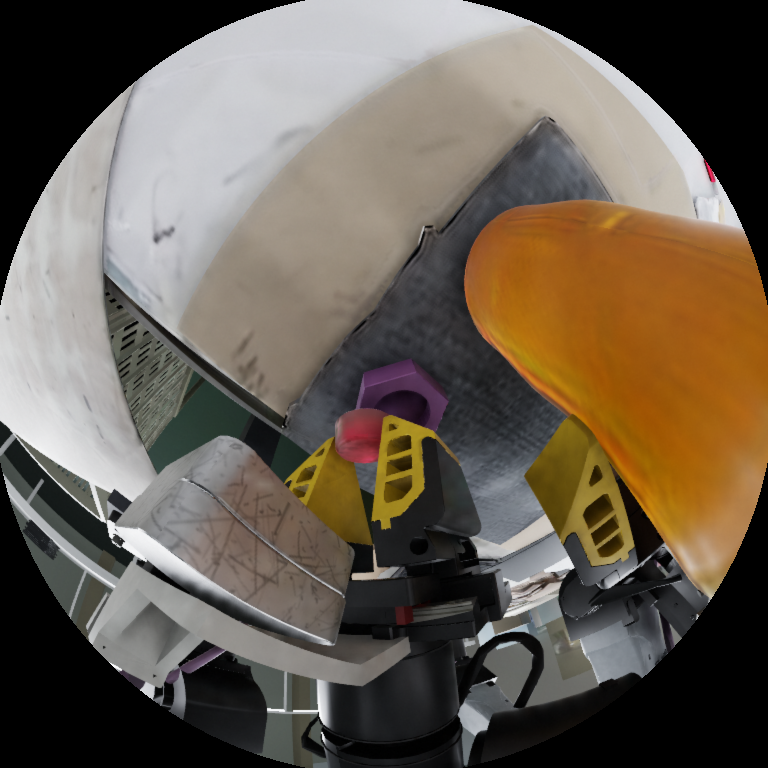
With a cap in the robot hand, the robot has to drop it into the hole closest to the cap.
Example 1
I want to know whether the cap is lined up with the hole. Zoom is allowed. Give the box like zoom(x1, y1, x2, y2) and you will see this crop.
zoom(280, 290, 470, 480)
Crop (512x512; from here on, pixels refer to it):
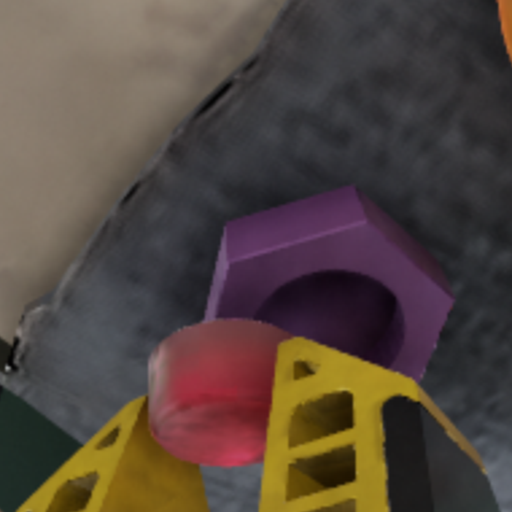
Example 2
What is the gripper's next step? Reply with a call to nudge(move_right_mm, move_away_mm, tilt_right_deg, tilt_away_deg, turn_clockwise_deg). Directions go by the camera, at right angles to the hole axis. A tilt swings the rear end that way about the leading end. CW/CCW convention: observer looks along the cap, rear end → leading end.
nudge(21.2, 3.0, 1, -20, 0)
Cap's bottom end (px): (228, 361)
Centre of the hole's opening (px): (328, 337)
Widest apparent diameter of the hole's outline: 158 px
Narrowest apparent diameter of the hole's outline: 124 px
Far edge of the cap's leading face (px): (238, 398)
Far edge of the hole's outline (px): (332, 396)
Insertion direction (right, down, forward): [-0.08, -0.51, 0.86]
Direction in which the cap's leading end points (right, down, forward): [-0.08, -0.76, 0.64]
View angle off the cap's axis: 58°
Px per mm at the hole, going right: 4.6
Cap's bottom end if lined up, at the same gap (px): (333, 360)
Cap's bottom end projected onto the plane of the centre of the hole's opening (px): (228, 338)
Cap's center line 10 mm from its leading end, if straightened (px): (229, 393)
